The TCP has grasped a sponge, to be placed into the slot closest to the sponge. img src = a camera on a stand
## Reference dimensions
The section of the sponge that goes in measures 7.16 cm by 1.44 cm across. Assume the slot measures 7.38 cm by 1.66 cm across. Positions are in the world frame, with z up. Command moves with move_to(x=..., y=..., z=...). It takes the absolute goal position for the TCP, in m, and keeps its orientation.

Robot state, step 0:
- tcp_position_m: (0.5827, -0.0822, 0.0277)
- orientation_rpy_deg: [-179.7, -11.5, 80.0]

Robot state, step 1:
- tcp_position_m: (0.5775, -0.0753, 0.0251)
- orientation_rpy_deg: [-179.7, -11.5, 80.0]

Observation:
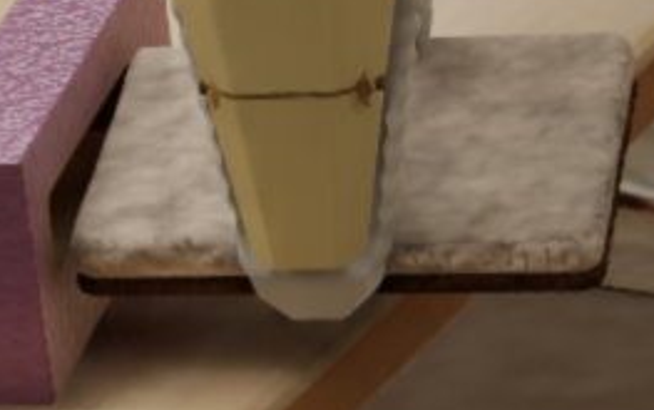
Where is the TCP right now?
(0.5775, -0.0753, 0.0251)
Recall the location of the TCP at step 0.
(0.5827, -0.0822, 0.0277)
